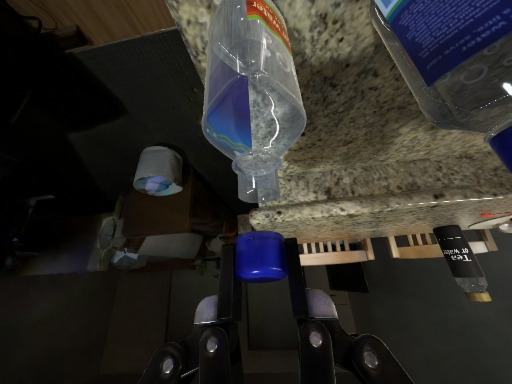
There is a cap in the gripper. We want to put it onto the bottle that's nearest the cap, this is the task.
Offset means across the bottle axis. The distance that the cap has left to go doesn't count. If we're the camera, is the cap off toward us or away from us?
away from us
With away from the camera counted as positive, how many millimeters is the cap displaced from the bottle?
14 mm
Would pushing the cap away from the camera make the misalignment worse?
Yes
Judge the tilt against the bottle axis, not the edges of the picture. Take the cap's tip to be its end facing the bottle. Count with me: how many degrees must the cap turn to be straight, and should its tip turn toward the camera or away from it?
12 degrees, toward the camera.
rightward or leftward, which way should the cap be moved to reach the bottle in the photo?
rightward
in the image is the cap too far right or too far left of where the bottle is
too far left
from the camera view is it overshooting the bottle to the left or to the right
to the left
